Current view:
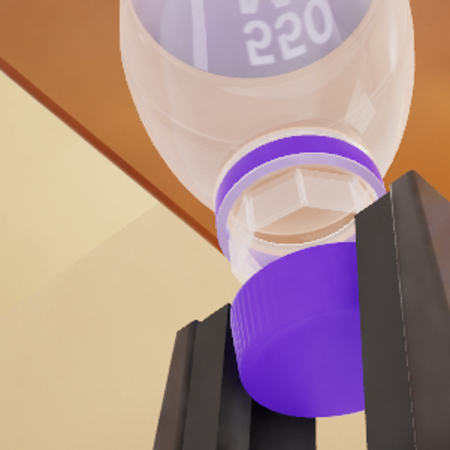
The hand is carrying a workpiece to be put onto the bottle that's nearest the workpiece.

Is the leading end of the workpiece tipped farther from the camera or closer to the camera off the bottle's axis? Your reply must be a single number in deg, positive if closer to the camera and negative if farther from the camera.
+7.2

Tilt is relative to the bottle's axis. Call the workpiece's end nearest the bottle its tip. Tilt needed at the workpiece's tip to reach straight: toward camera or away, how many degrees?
Away, 7.2°

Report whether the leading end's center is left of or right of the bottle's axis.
right

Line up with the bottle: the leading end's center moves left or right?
left

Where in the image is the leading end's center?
(330, 304)

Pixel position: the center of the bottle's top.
(311, 258)

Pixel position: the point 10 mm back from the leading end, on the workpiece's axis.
(339, 356)

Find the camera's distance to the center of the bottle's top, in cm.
18.3 cm

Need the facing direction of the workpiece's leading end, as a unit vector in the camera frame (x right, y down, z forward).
[-0.18, -0.69, 0.70]

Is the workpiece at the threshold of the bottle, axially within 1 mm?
no

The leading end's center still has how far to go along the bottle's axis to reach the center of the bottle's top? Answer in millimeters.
11.0 mm

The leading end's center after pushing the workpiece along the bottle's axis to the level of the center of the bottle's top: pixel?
(320, 257)

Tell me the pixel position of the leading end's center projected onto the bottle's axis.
(320, 306)
